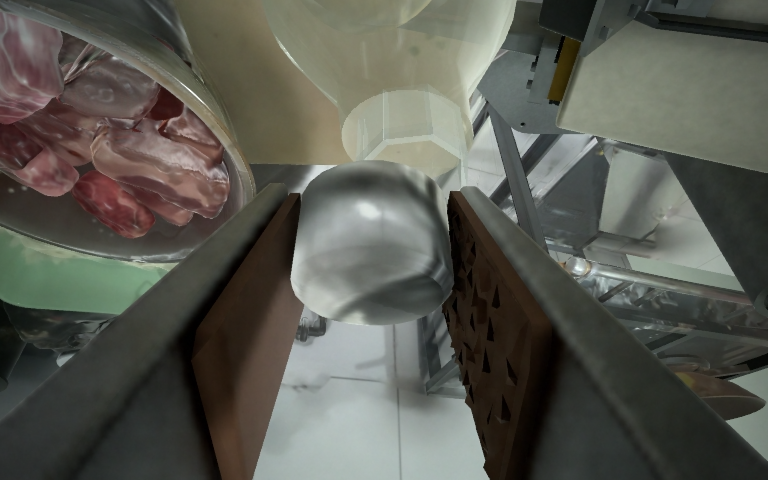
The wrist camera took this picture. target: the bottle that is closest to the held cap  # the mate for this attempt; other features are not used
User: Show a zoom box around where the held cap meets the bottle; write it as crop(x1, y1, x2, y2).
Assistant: crop(210, 80, 540, 410)
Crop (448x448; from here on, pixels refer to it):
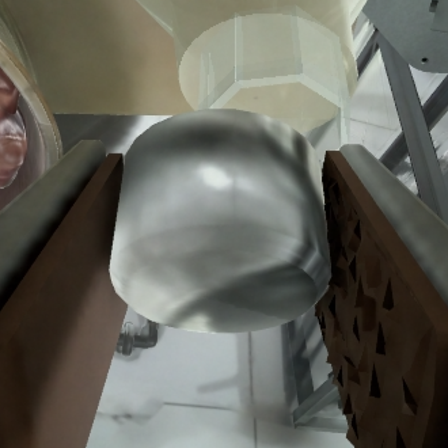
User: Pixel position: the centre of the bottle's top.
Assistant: (276, 135)
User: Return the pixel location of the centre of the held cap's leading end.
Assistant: (222, 177)
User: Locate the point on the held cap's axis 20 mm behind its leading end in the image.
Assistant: (220, 297)
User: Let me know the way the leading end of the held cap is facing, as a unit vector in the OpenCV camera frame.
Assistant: [0.00, -0.84, 0.55]
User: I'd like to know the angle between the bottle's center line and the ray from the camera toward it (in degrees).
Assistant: 46°
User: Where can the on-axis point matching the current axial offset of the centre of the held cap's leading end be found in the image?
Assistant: (278, 166)
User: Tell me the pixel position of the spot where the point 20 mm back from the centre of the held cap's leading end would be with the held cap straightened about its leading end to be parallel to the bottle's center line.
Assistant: (222, 293)
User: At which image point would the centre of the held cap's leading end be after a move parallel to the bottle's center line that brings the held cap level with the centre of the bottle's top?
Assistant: (222, 147)
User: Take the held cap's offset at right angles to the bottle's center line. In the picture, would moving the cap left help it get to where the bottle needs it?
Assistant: No
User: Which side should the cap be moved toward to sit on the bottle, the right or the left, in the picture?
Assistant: right
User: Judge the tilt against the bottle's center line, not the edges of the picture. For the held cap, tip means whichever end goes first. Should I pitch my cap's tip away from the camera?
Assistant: Yes.
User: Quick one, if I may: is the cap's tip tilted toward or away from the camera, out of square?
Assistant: Toward
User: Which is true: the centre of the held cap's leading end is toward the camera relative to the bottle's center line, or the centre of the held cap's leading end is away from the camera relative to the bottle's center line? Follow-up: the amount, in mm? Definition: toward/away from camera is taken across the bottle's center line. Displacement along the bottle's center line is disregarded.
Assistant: away, 2.2 mm
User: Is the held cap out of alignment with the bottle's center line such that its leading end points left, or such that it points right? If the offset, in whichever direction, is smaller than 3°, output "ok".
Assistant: ok
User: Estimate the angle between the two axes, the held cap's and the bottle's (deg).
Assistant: 3°
